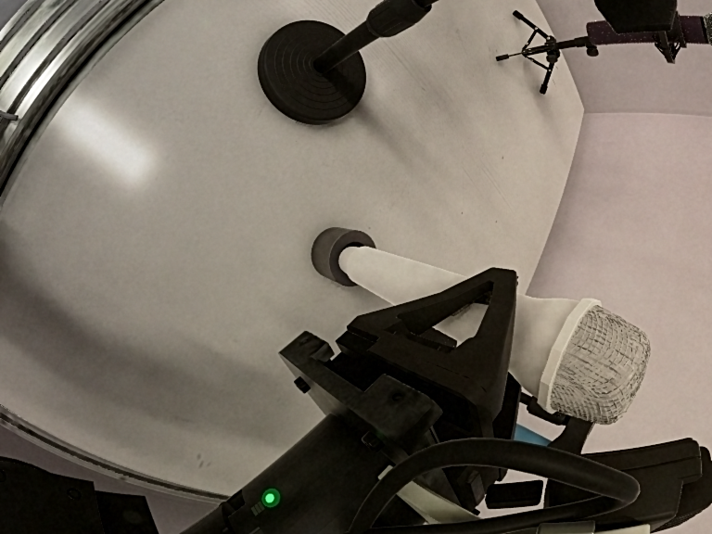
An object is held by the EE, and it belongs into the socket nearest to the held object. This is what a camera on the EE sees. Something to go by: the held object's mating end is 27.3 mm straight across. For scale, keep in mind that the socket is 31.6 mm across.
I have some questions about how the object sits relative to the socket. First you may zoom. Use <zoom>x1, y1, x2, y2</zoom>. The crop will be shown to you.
<zoom>280, 200, 420, 340</zoom>
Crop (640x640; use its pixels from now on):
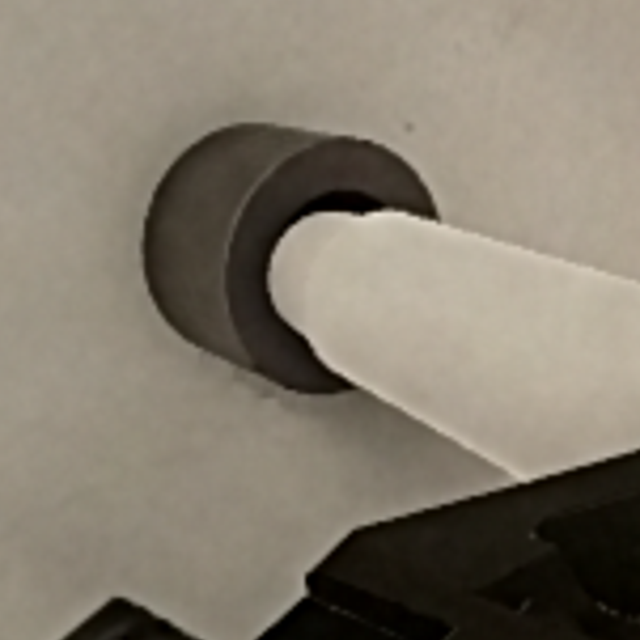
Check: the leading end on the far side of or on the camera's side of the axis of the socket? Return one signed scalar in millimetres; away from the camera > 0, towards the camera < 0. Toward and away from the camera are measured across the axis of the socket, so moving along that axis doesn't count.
-6.0
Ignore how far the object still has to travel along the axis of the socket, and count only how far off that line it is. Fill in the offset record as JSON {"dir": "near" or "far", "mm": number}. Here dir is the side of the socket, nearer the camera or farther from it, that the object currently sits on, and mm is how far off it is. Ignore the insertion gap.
{"dir": "near", "mm": 6.0}
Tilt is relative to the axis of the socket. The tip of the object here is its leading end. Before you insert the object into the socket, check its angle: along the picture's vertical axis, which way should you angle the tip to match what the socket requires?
Down
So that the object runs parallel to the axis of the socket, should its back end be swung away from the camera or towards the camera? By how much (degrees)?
away, 4 degrees
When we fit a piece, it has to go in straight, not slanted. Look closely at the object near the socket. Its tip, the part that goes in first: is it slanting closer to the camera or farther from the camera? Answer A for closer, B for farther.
B
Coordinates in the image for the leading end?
(322, 271)
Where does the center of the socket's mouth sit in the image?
(339, 268)
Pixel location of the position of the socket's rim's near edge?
(274, 248)
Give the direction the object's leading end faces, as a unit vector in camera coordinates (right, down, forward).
[-0.47, -0.21, 0.86]
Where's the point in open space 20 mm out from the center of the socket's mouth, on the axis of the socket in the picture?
(396, 285)
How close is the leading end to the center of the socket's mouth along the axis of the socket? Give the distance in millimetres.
3.6 mm
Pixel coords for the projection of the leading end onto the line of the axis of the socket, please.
(349, 271)
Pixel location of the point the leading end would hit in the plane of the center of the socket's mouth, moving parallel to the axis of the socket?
(312, 268)
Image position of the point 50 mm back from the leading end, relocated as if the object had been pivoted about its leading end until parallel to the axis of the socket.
(479, 321)
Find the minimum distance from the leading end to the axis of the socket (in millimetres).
6.2 mm
